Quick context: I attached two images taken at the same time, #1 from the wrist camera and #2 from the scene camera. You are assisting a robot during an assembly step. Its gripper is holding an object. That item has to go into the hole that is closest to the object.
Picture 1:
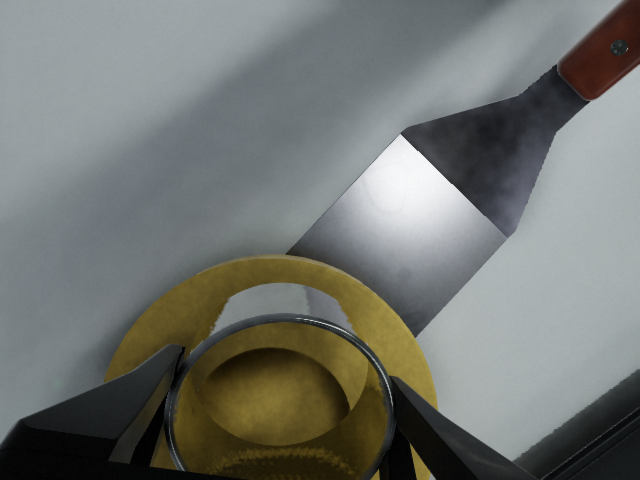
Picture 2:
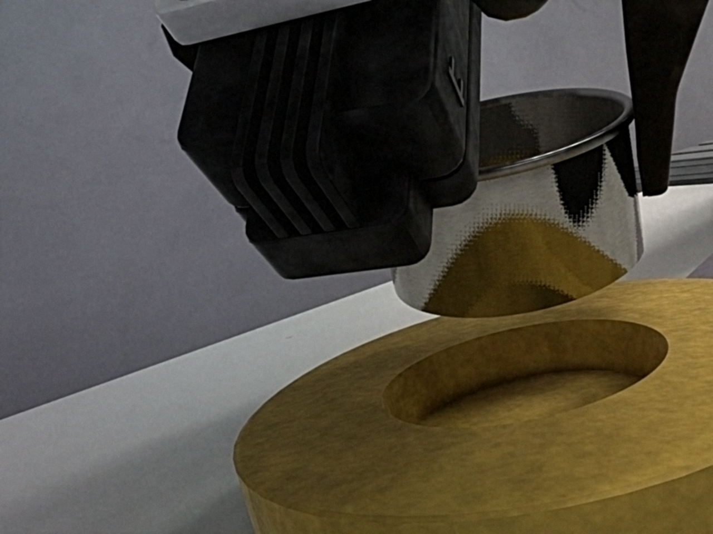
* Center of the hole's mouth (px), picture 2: (519, 366)
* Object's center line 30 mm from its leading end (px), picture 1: (282, 413)
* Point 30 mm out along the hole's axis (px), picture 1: (267, 463)
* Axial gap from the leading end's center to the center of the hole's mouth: 19 mm

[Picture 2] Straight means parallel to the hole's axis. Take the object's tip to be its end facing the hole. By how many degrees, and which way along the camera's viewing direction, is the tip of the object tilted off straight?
11° away from the camera

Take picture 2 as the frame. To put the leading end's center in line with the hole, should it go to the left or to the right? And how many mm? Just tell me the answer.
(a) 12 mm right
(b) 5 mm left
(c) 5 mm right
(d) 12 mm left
b

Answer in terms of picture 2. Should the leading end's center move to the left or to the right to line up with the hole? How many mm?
Left, 5 mm

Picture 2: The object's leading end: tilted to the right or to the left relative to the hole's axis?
Left
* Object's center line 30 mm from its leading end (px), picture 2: (493, 150)
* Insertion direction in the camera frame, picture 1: [-0.06, -0.04, 1.00]
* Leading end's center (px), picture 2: (514, 259)
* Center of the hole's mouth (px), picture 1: (270, 429)

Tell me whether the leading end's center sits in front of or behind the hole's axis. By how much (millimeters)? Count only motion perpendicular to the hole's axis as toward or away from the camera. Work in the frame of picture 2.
Behind, 30 mm

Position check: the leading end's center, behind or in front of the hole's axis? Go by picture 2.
Behind
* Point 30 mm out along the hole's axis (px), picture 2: (490, 243)
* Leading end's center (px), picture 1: (280, 367)
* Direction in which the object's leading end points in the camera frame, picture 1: [-0.09, -0.24, 0.97]
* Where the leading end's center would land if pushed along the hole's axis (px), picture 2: (530, 327)
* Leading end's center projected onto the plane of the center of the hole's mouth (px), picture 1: (281, 354)

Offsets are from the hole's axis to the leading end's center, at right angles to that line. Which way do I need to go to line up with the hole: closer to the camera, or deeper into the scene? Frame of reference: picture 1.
Deeper into the scene.

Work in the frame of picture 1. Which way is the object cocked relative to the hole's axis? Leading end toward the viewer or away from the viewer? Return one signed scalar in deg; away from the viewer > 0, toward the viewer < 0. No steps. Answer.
-11

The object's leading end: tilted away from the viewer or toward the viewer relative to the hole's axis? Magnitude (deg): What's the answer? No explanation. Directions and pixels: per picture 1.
Toward, 11 deg
